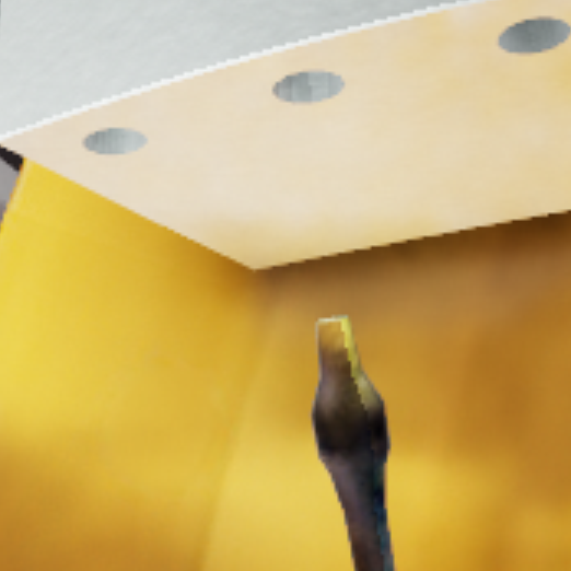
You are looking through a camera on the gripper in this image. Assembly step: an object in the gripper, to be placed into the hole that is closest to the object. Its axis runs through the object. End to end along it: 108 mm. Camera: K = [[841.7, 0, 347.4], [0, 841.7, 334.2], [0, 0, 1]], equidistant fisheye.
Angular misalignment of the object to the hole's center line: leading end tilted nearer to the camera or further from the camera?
nearer

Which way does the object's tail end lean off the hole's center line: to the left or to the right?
right

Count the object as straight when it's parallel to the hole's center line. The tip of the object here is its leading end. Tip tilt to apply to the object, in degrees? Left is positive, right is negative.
-3°

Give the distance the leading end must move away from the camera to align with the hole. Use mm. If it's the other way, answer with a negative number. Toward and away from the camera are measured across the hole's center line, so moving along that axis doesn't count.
2.1

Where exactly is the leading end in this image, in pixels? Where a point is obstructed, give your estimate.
(332, 319)

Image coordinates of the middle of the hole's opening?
(308, 87)

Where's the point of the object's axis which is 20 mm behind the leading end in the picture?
(359, 480)

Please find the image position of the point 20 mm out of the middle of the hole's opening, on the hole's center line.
(324, 232)

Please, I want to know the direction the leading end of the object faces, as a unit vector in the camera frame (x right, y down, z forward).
[-0.16, -0.98, -0.13]

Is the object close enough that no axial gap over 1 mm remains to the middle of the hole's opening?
no

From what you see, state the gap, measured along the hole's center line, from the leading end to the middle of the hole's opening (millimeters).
31.4 mm

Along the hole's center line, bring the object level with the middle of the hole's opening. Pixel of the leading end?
(306, 80)
